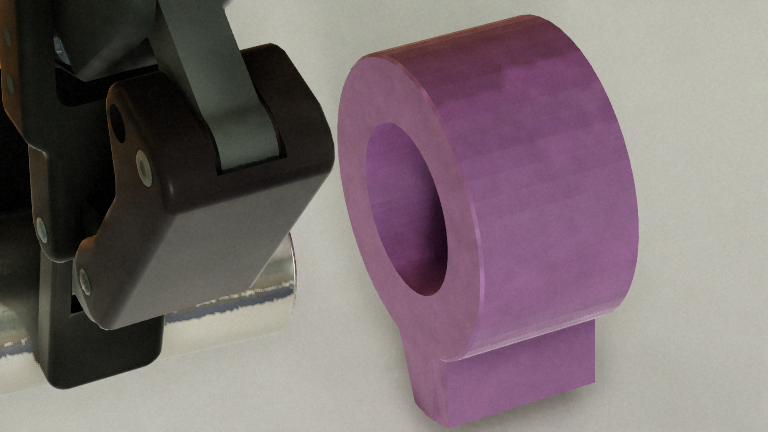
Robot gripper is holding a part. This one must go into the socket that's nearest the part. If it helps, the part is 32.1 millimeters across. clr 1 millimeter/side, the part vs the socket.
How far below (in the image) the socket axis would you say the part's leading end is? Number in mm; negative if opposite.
-0.2
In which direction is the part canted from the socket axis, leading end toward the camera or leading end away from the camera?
Away
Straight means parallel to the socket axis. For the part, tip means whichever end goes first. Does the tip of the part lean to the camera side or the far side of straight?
It leans to the far side, by 4°.
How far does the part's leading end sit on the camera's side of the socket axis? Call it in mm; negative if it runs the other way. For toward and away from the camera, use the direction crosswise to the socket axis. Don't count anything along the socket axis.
+0.6
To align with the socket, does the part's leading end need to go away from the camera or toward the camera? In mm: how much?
Away, 0.6 mm
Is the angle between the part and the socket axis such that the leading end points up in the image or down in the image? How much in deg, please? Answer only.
Down, 3 deg
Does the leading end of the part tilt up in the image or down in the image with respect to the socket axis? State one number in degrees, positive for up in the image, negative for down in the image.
-3
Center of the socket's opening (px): [405, 209]
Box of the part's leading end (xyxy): [222, 164, 298, 333]
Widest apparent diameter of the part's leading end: 173 px
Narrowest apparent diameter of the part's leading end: 68 px
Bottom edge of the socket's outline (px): [430, 295]
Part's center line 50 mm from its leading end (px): [7, 302]
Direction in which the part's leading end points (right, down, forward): [0.88, -0.19, 0.44]
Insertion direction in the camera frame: [0.89, -0.25, 0.38]
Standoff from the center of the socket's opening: 30.7 mm
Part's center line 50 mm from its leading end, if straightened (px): [6, 319]
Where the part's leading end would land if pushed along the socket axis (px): [406, 207]
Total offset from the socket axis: 0.6 mm
